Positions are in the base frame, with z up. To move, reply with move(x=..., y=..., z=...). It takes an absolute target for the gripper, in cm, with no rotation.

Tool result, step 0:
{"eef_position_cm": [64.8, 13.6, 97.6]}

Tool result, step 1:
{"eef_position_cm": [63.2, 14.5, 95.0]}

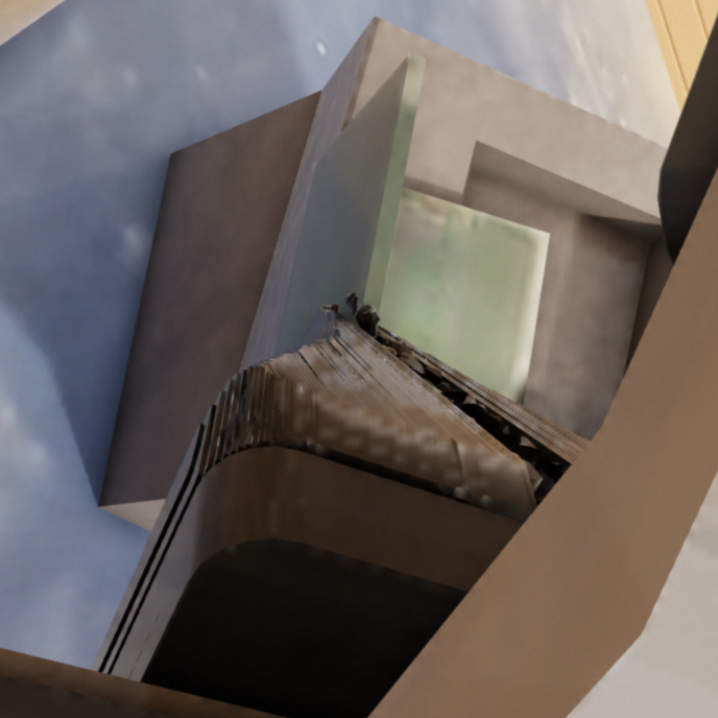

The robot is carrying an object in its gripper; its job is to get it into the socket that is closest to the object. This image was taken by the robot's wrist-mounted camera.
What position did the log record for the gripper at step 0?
[64.8, 13.6, 97.6]
